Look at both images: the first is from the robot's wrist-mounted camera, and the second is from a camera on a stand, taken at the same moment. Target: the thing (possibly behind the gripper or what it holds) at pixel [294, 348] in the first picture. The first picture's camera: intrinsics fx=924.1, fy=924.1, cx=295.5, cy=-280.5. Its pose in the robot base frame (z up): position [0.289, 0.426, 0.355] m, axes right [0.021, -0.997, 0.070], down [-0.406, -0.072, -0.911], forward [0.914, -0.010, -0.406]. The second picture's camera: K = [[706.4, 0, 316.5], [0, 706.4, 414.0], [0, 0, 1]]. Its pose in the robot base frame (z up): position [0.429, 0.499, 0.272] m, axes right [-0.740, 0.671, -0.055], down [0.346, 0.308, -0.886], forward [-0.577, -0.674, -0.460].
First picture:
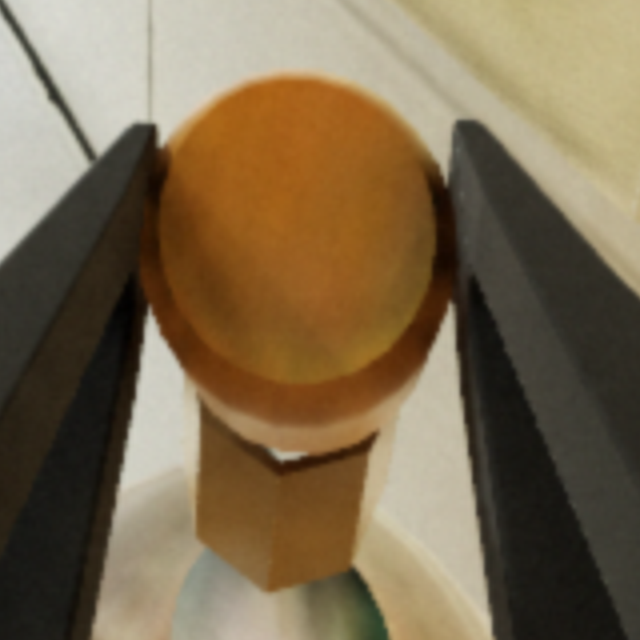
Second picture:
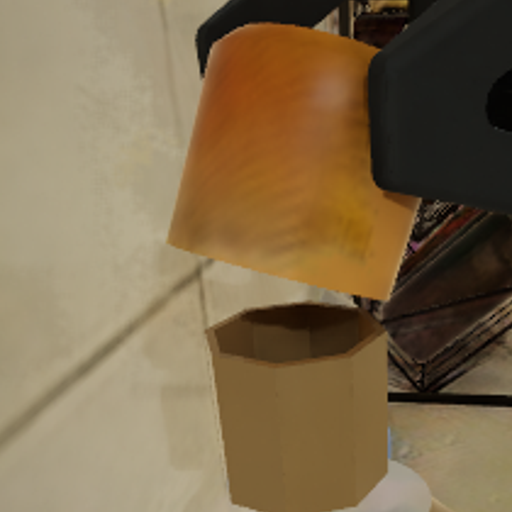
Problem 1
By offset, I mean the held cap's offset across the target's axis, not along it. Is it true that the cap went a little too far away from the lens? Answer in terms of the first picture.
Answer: Yes
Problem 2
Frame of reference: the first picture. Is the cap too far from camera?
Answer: Yes
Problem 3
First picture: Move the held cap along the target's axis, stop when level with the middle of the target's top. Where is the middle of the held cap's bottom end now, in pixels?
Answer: (296, 334)
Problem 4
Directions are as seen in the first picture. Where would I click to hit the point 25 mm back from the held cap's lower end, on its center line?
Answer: (310, 227)
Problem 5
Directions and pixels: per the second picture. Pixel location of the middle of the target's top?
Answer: (293, 330)
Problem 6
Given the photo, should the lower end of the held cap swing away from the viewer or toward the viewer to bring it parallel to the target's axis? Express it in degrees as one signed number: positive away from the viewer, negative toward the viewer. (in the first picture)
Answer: -23
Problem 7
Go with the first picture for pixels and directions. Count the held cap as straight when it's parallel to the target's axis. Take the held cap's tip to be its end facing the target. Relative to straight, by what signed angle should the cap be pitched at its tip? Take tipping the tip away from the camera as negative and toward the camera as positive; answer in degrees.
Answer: +23°
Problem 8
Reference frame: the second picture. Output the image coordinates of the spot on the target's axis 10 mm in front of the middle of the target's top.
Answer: (289, 267)
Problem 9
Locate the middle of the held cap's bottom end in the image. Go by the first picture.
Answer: (301, 284)
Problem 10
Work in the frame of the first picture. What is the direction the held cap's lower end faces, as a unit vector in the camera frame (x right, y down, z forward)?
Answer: [-0.03, 0.69, 0.73]
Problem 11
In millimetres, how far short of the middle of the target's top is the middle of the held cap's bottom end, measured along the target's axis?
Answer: 9.8 mm
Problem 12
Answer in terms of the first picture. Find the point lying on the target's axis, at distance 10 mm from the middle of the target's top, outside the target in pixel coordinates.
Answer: (300, 297)
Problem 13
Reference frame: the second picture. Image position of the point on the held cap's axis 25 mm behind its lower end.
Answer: (321, 93)
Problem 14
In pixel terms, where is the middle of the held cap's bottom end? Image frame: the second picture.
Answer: (279, 271)
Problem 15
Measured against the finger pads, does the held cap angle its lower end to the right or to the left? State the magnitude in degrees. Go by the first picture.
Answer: left, 2°
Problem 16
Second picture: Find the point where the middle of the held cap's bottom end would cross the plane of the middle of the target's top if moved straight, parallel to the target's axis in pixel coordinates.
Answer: (284, 333)
